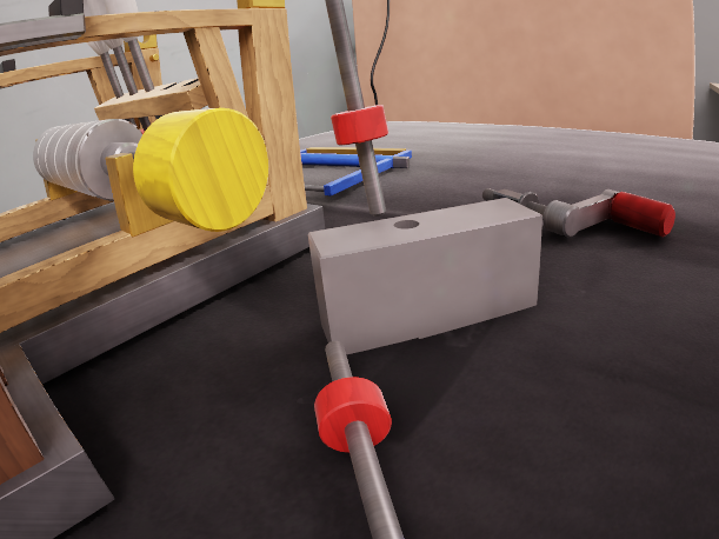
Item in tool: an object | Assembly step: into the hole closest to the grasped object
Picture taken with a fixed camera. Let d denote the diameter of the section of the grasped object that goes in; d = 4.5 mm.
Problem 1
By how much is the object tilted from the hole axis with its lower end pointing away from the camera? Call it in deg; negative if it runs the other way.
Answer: -2.9

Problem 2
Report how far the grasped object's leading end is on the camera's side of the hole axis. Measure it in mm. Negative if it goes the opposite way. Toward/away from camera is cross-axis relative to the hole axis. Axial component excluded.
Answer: -3.6

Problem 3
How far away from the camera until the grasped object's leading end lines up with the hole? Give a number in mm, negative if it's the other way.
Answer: -3.6

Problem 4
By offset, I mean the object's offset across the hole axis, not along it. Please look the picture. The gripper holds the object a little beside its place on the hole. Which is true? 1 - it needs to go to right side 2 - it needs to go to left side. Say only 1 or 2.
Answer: 1

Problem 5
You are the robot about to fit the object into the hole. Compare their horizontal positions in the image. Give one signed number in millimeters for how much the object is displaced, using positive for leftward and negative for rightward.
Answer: +7.3 mm

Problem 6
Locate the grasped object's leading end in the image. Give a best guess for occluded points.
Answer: [378, 215]

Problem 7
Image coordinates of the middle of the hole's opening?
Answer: [406, 224]

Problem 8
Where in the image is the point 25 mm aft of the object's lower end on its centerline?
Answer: [359, 124]

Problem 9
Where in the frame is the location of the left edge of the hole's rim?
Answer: [393, 225]

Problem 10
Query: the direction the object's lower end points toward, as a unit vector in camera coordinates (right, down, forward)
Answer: [0.20, 0.95, 0.26]

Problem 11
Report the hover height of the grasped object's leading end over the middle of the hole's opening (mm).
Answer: 2.0

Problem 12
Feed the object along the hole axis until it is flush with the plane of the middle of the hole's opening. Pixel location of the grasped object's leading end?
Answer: [379, 221]

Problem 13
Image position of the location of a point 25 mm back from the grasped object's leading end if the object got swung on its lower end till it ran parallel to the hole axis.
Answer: [371, 123]
